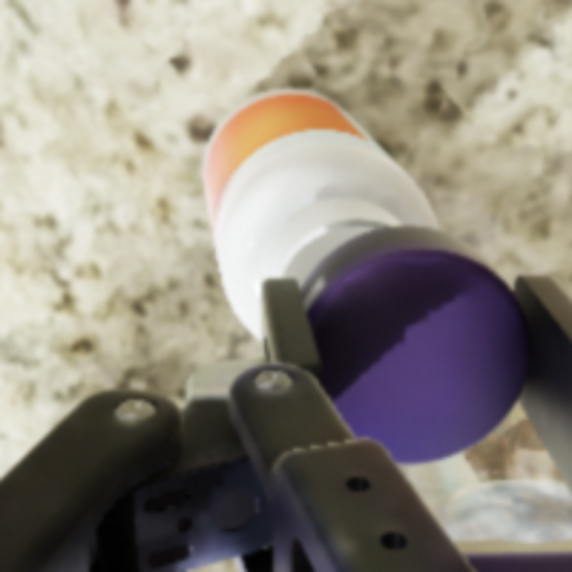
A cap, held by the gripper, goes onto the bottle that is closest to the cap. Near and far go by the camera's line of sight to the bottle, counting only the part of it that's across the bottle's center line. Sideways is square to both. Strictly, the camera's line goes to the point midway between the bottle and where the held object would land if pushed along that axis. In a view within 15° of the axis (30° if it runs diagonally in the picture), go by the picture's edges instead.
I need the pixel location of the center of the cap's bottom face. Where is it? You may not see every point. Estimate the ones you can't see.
[397, 327]
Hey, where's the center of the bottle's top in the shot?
[352, 299]
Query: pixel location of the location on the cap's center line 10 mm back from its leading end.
[410, 352]
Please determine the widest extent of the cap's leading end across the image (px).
219
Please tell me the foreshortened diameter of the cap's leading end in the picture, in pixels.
196
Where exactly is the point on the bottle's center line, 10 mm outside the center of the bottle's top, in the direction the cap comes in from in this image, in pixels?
[362, 319]
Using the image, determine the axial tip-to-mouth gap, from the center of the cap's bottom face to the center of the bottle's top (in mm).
19.0
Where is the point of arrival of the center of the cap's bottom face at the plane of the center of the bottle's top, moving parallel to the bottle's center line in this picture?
[374, 287]
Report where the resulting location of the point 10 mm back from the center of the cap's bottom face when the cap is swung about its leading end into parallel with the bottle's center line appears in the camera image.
[411, 351]
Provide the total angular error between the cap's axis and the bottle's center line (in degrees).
1.1
